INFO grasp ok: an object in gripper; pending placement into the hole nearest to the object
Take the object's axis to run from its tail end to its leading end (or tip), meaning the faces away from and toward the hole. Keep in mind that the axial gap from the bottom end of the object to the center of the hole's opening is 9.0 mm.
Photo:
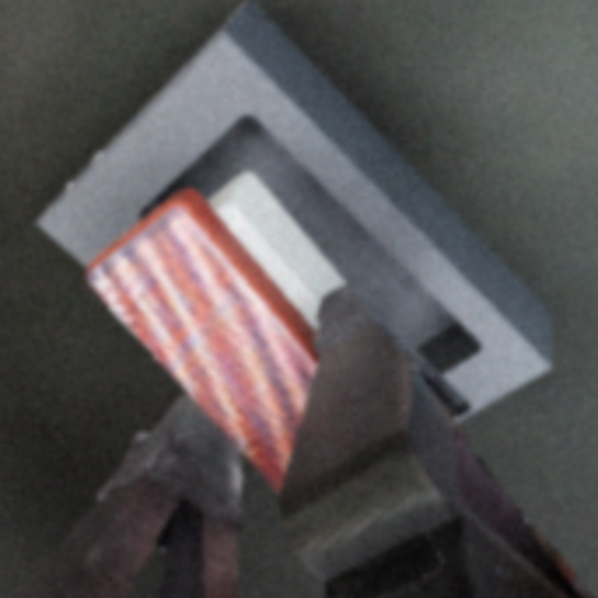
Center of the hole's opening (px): [310, 282]
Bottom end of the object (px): [296, 335]
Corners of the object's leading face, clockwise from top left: [132, 258], [250, 165], [458, 412], [336, 482]
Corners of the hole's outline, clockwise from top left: [135, 216], [248, 110], [486, 348], [362, 424]
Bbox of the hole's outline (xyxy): [135, 110, 486, 424]
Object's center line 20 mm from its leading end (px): [280, 383]
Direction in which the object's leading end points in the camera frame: [0.17, -0.42, 0.89]
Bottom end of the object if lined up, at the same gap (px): [302, 305]
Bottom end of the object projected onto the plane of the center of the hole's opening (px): [304, 312]

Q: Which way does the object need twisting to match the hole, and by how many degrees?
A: Counterclockwise, 4.0°

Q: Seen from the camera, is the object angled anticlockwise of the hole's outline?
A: No

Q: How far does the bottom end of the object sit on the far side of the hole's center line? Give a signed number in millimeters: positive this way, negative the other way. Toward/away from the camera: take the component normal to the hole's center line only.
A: 8.1

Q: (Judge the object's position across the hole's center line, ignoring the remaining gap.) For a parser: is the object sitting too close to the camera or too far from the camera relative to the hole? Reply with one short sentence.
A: It is too far from the camera.

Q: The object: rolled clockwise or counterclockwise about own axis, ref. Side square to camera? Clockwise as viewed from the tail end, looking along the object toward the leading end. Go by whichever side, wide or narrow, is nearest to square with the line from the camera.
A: Clockwise

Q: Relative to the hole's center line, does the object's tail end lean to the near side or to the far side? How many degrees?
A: 8.4° to the near side

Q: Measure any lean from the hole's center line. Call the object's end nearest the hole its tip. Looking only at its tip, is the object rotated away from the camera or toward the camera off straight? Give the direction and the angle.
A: Away from the camera, 8.4°
